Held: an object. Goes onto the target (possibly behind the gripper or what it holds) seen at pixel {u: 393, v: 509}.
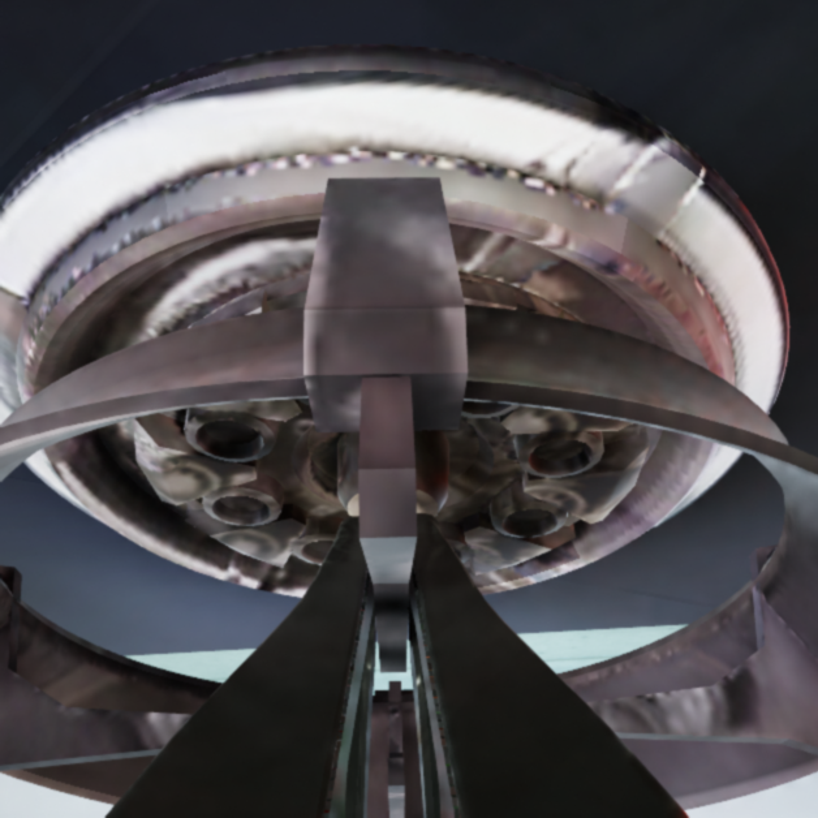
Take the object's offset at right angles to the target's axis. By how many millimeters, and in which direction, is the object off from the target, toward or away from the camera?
3.8 mm away from the camera

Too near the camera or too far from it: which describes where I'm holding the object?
Too far from it.

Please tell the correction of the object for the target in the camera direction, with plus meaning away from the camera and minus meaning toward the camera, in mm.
-3.8 mm

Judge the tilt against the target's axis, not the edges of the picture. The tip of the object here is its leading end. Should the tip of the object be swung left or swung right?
It should be swung right.

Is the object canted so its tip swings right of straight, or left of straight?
Left
